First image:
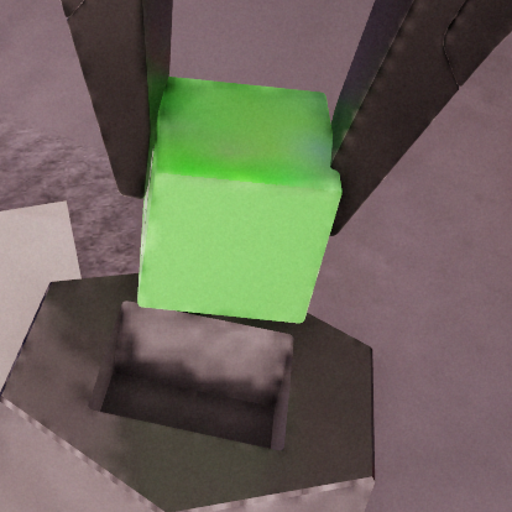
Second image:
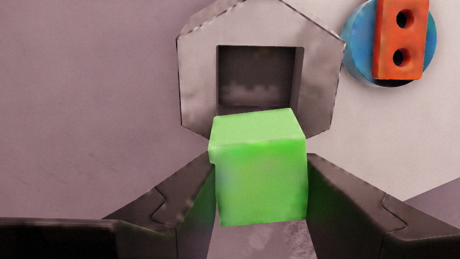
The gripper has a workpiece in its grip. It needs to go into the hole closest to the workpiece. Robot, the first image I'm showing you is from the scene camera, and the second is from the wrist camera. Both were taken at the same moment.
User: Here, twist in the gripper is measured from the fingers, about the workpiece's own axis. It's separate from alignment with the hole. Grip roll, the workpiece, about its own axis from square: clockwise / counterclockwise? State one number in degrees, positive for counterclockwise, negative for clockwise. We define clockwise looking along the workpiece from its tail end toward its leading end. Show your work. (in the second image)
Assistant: Across its leading end, its midline runs from (218, 150) to (293, 142)
Square in the fingers, that would run from (218, 145) to (293, 147)
So it's rolled about 8° counterclockwise
Answer: +8
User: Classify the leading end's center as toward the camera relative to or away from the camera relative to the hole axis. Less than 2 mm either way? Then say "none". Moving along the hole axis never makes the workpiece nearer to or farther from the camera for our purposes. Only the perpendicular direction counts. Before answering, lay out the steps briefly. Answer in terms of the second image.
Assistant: The second image: leading end at (255, 146), hole at (257, 87)
The first image: leading end at (219, 262), hole at (196, 369)
Let g be the gap along the axis, d the offset away from the second image's camera, and s the offset to the right in the second image
s ≈ -2.9 mm
In the second image it looks 21.0 mm out along the axis: 0.38 g + 0.93 d + 0.03 s = 21.0
In the first image it looks 18.6 mm out along the axis: 0.79 g + 0.61 d - 0.09 s = 18.6
Solving: g = 8.3 mm, d = 19.3 mm
Answer: Away
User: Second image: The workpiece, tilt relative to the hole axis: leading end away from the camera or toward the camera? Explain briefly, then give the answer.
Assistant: If it were straight, the workpiece would be seen about 32° from end-on
It's seen about 24° from end-on
Its tail end leans 32 - 24 = 8° toward the camera, so its leading end points away from the camera
Answer: Away
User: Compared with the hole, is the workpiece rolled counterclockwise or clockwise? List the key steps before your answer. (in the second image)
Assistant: Across its leading end, its midline runs from (218, 150) to (293, 142)
Matched to the hole, that would run from (218, 145) to (293, 147)
So it's rolled about 8° counterclockwise
Answer: Counterclockwise
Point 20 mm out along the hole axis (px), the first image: (218, 265)
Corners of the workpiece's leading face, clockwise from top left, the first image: (143, 205), (293, 221), (304, 326), (136, 309)
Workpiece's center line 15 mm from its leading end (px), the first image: (233, 192)
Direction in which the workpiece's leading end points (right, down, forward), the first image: [-0.07, 0.72, 0.69]
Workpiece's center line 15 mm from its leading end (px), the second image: (258, 165)
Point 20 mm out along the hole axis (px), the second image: (261, 112)
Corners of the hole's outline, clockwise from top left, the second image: (215, 44), (305, 46), (295, 125), (216, 123)
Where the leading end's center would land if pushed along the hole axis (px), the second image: (254, 135)
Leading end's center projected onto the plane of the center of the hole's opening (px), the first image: (211, 302)
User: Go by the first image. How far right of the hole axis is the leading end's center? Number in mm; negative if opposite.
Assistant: 0.0
